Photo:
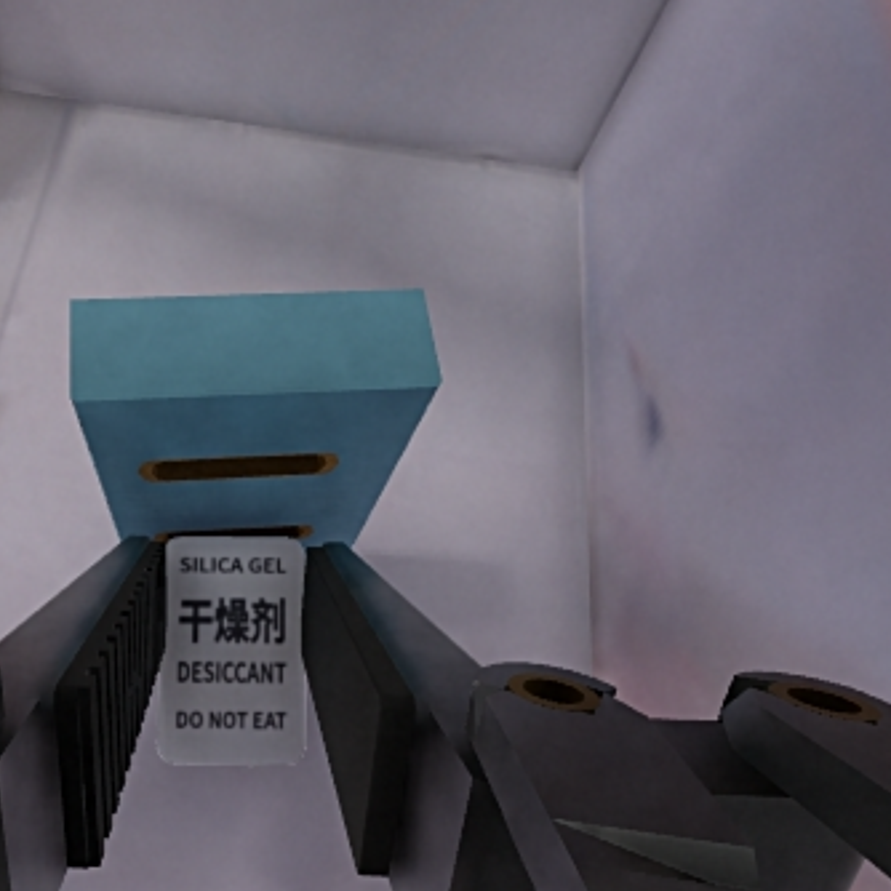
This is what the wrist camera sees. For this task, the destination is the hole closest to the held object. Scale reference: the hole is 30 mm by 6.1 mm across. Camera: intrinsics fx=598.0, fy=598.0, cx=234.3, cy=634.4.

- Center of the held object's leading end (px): (233, 536)
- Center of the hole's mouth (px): (234, 535)
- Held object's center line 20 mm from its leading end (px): (232, 634)
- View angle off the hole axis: 65°
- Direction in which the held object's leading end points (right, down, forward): [0.01, -0.99, 0.14]
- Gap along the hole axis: 3 mm
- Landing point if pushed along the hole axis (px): (232, 523)
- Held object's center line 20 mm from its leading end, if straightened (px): (241, 631)
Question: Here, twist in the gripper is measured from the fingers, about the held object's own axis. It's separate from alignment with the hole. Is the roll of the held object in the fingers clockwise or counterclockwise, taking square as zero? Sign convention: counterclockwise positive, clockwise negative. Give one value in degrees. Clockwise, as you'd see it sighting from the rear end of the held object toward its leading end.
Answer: 1
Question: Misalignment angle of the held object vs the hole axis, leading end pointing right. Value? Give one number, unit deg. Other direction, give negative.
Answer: 5
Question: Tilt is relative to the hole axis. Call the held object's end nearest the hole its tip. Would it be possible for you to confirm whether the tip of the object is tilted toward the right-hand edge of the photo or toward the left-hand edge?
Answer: It is tilted toward the right-hand edge.
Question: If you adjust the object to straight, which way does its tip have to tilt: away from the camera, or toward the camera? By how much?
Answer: Away from the camera, 8 degrees
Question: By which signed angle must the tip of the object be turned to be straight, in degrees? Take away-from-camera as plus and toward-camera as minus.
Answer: +8°
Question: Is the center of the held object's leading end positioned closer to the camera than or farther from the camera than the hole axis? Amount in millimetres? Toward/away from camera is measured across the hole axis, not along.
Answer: 6 mm closer
